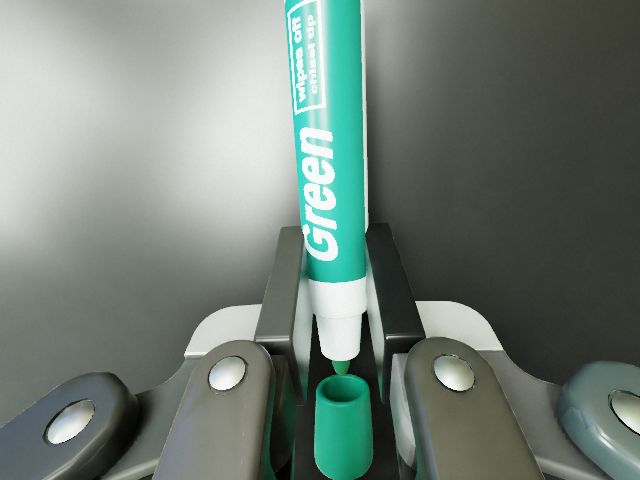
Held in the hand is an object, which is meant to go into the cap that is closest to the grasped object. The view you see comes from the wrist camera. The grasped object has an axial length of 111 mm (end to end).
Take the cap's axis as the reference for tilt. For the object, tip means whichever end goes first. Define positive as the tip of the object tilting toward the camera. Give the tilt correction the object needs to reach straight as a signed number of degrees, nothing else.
5

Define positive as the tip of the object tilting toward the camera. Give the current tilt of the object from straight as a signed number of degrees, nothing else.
-5

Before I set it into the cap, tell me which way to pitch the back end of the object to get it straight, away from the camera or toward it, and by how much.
Away from the camera by 5°

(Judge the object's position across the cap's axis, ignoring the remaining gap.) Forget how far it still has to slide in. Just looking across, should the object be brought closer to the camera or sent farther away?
farther away

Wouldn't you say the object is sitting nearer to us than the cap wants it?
Yes
